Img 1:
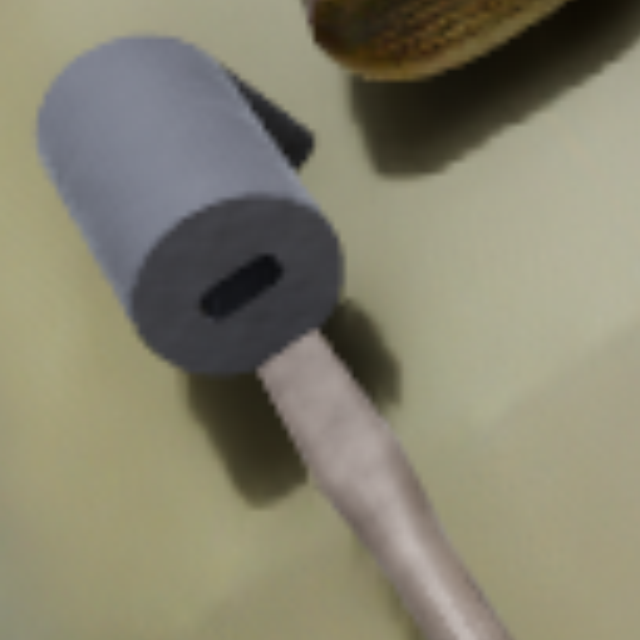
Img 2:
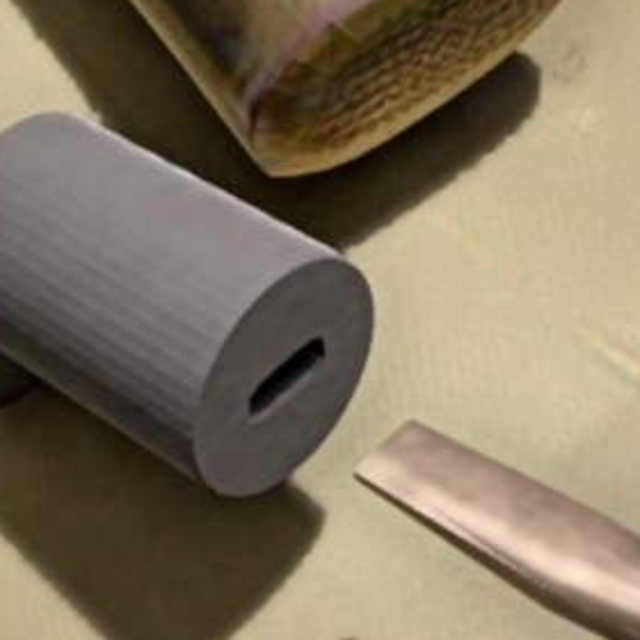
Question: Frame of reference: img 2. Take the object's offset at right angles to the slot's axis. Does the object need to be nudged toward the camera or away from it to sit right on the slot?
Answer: Toward it
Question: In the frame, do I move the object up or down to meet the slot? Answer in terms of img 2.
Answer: up
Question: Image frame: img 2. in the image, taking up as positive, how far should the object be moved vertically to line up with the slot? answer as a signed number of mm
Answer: +0.8 mm
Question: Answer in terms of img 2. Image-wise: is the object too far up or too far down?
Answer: Too far down
